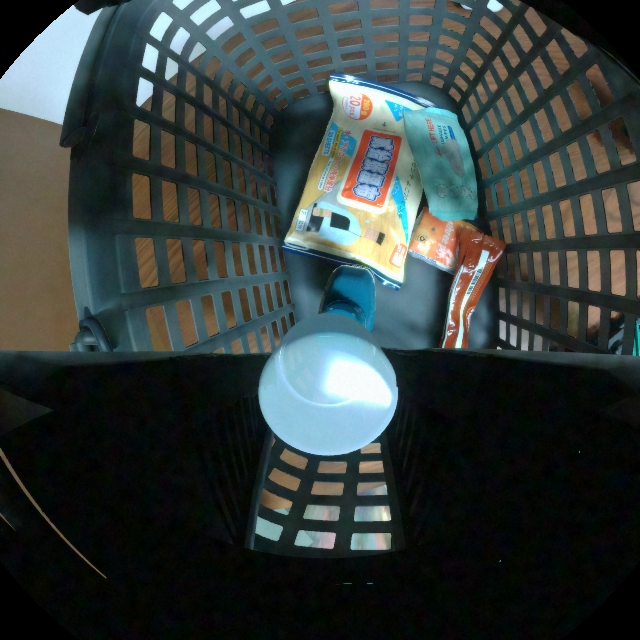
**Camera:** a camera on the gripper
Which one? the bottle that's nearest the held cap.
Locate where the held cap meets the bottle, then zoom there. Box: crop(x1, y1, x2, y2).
crop(270, 230, 490, 450)
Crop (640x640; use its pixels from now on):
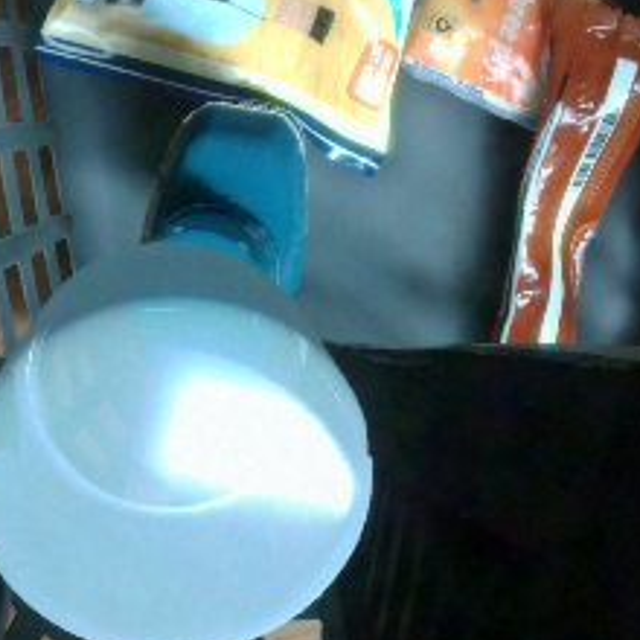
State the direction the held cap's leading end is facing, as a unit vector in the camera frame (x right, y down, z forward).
[0.03, -0.19, 0.98]
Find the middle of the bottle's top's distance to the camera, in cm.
14.9 cm
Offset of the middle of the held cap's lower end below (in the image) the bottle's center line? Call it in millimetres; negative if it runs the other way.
-5.3
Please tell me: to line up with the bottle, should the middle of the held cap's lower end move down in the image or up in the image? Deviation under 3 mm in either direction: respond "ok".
Down
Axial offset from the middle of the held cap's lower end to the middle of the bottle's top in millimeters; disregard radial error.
61.5 mm
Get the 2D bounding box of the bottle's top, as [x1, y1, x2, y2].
[128, 231, 264, 364]
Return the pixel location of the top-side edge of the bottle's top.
(196, 230)
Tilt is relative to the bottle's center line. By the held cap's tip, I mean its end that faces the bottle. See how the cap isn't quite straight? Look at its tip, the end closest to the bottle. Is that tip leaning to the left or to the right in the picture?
Left
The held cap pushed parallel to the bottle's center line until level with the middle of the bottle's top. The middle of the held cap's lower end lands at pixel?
(225, 272)
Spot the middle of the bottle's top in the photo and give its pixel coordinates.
(195, 299)
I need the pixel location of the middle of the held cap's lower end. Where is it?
(170, 387)
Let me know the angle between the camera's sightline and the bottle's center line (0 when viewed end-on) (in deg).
16 deg
